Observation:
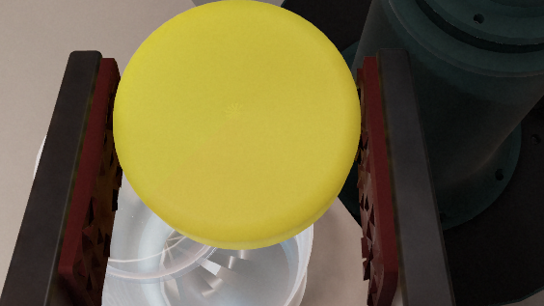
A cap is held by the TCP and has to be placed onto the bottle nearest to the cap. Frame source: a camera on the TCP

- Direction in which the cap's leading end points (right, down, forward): [0.02, 0.21, 0.98]
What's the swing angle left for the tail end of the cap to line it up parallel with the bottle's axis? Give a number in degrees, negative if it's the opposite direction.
2
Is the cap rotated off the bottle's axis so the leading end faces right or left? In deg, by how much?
Left, 2 deg
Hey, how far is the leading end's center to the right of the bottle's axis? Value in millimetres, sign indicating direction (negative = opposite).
22
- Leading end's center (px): (240, 136)
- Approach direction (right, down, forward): [0.05, 0.27, 0.96]
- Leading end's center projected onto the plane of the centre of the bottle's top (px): (243, 147)
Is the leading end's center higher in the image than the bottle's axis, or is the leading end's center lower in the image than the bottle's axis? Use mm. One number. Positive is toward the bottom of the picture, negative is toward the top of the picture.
-5
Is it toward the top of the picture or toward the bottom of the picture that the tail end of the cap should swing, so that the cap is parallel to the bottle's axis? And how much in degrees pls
Up, 3 deg
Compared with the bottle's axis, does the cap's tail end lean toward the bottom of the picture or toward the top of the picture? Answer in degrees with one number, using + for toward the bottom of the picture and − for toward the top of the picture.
3
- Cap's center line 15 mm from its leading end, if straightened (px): (233, 111)
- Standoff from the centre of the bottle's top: 8 mm
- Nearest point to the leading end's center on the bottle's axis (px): (119, 164)
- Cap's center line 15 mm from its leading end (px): (236, 116)
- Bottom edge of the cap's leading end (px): (240, 250)
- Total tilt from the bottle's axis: 4 deg
